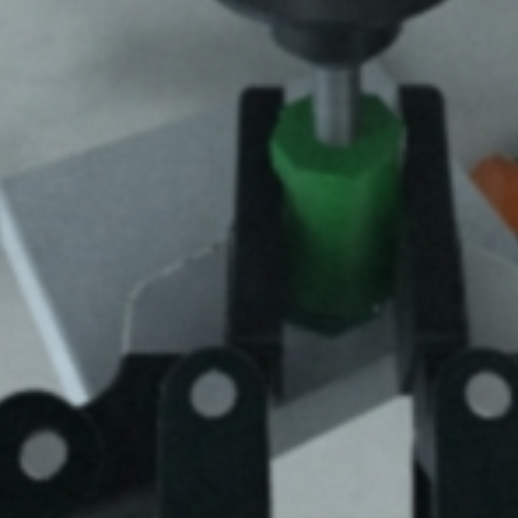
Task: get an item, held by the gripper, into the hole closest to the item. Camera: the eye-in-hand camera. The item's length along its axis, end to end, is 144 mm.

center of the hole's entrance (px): (322, 273)
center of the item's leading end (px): (342, 270)
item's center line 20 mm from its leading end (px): (339, 173)
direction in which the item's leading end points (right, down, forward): [0.04, 0.76, 0.64]
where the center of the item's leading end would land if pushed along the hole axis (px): (326, 328)
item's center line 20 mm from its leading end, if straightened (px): (364, 186)
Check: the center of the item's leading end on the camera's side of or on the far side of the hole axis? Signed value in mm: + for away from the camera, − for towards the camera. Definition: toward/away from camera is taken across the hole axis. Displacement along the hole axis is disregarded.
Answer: -9.5
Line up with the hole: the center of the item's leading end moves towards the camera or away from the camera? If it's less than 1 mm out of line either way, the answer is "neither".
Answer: away
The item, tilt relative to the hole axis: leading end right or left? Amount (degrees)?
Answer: 10° right
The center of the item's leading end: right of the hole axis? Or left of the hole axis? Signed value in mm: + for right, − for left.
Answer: 2.9
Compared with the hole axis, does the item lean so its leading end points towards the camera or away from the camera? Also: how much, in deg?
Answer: 4° towards
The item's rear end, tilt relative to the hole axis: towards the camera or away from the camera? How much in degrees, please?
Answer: 4° away
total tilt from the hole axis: 11°
